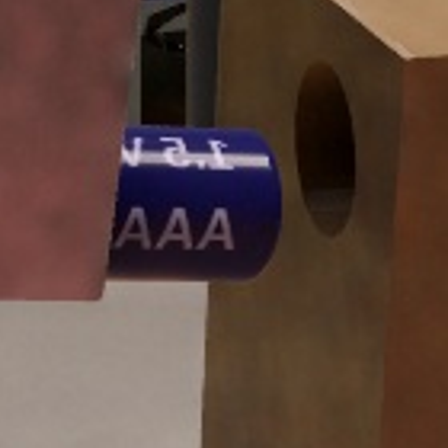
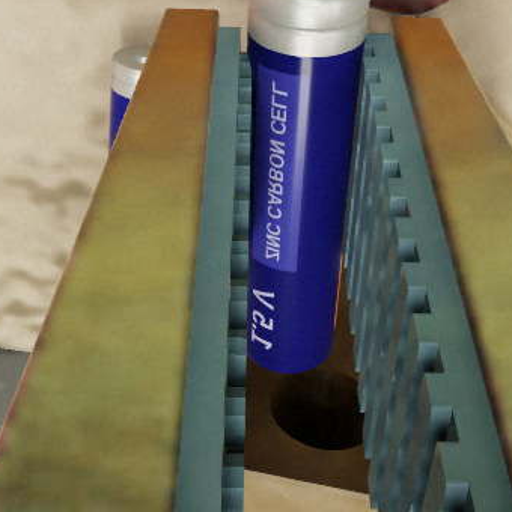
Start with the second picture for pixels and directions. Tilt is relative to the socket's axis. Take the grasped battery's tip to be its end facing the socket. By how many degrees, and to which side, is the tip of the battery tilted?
4° to the right

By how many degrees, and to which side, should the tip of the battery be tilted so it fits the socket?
4° to the left

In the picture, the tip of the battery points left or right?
right

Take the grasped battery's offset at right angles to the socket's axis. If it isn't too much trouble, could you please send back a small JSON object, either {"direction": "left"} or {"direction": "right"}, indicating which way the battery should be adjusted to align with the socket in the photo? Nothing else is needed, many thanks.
{"direction": "right"}

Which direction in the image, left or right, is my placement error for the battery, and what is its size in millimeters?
Left, 6 mm

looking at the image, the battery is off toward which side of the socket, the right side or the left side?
the left side

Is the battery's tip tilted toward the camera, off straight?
No.

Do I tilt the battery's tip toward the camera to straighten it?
Yes.

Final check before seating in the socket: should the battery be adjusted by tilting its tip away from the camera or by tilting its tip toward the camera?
It should be adjusted by tilting its tip 7° toward the camera.

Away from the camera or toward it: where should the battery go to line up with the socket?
Toward it

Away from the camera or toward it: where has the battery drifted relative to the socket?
Away from it
